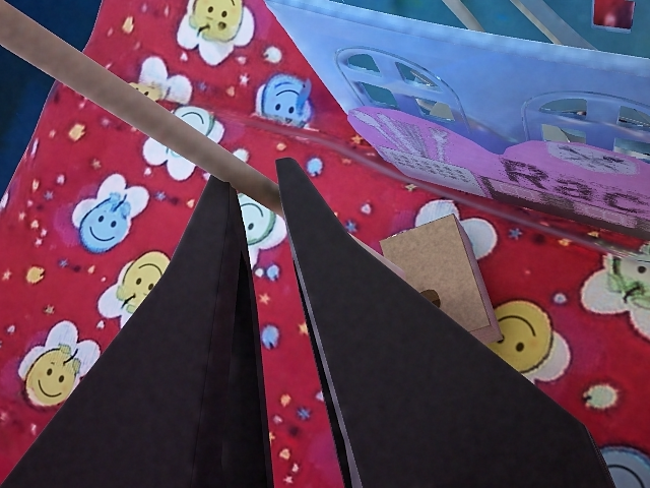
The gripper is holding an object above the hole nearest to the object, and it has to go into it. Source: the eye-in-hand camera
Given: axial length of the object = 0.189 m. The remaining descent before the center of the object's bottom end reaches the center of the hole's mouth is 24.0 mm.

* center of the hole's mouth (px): [427, 301]
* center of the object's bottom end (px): [398, 277]
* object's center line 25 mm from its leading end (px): [375, 262]
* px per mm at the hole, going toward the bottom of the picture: 2.9
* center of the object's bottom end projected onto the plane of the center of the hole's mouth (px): [418, 294]
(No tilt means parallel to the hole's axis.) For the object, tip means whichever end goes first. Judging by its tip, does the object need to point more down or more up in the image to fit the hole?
down
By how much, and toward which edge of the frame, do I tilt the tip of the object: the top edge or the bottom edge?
5° toward the bottom edge
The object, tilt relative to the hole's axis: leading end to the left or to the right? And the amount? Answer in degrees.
1° left
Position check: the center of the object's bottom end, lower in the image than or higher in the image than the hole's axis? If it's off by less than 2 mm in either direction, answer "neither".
higher
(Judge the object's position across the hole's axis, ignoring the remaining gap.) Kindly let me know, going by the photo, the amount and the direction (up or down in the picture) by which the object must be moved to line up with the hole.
Down, 3 mm
